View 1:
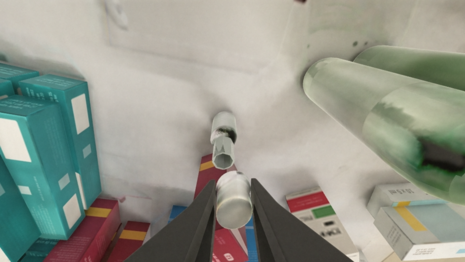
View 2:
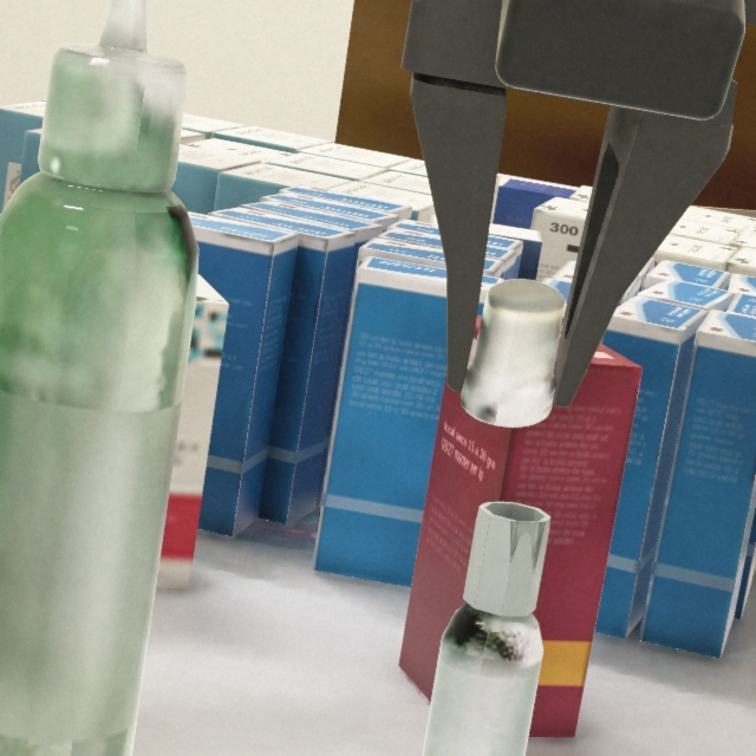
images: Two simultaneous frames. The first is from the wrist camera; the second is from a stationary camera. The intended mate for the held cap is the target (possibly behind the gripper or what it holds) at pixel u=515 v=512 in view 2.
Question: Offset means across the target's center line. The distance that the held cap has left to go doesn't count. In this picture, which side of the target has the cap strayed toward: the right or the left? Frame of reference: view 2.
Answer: It has strayed toward the left.
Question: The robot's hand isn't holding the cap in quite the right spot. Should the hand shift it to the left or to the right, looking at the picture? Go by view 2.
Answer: It should shift it to the right.
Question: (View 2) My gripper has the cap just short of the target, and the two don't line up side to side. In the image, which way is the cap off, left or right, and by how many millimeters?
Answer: Left, 7 mm
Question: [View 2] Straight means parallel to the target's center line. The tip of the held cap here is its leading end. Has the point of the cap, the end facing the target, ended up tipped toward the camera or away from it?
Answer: Away from it
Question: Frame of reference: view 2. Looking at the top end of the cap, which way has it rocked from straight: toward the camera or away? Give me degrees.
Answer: Toward the camera, 18°
